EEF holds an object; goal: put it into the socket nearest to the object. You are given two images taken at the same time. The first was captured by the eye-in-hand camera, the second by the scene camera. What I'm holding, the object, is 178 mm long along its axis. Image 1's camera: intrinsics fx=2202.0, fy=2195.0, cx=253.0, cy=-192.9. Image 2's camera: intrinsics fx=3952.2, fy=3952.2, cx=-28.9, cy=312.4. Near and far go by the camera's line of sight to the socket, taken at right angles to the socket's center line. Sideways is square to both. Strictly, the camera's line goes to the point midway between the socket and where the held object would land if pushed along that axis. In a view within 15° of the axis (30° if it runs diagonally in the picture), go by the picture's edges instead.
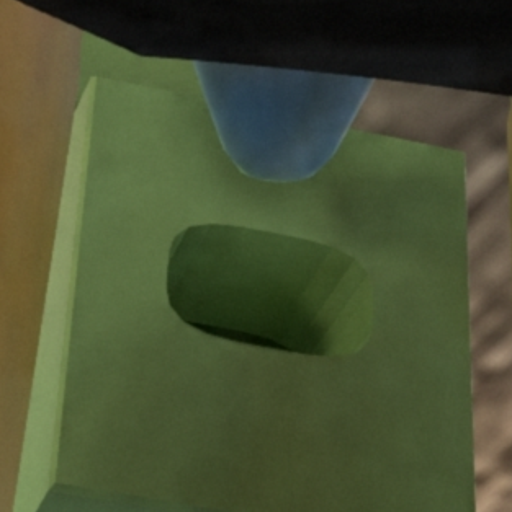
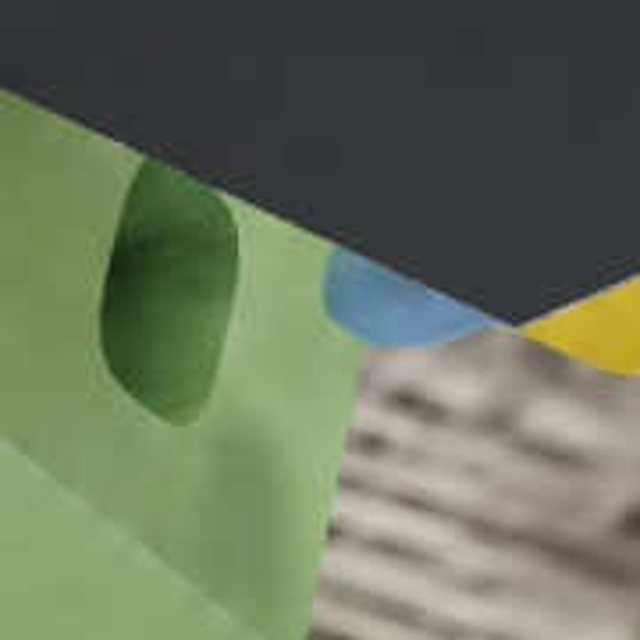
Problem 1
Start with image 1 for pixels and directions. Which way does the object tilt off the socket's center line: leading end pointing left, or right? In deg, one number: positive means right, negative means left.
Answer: 15

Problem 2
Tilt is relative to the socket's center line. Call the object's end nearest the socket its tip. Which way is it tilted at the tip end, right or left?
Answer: right

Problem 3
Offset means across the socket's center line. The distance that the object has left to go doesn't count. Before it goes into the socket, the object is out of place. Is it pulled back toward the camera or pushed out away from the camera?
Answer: Pushed out

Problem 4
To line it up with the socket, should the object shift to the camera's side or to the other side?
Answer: the camera's side
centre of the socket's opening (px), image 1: (271, 289)
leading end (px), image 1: (276, 166)
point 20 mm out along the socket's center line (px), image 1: (376, 127)
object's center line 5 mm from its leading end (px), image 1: (280, 120)
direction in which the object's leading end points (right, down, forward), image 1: [-0.04, 0.70, 0.72]
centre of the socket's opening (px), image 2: (171, 287)
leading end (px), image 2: (329, 311)
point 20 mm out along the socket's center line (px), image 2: (501, 167)
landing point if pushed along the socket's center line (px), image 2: (259, 335)
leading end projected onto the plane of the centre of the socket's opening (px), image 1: (255, 200)

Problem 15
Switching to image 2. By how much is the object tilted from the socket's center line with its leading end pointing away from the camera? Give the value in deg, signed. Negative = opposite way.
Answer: -13
